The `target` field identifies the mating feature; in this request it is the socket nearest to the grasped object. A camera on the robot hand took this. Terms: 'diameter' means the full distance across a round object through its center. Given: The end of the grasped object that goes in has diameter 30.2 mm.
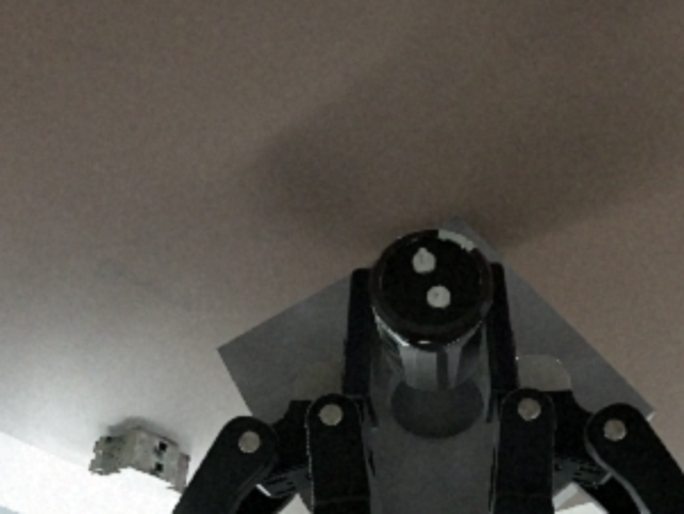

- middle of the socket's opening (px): (436, 393)
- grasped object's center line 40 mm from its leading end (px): (431, 287)
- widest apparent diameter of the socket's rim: 99 px
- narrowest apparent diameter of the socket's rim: 88 px
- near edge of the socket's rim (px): (438, 439)
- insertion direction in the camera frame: [0.00, 0.60, 0.80]
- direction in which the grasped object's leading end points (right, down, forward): [-0.01, 0.44, 0.90]
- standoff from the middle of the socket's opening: 11 mm
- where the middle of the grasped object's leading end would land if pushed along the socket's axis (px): (434, 363)
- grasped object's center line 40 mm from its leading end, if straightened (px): (430, 261)
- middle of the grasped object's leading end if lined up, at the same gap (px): (435, 376)

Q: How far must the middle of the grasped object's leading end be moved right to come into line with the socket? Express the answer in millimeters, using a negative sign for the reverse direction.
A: 0

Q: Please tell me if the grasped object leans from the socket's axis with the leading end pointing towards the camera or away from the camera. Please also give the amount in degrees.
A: away, 11°

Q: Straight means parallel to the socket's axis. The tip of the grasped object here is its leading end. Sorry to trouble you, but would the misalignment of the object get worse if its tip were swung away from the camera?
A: Yes

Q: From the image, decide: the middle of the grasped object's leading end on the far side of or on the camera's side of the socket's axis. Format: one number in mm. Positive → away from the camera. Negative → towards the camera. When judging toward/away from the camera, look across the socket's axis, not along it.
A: +11
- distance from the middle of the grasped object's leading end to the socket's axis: 11 mm
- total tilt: 11°
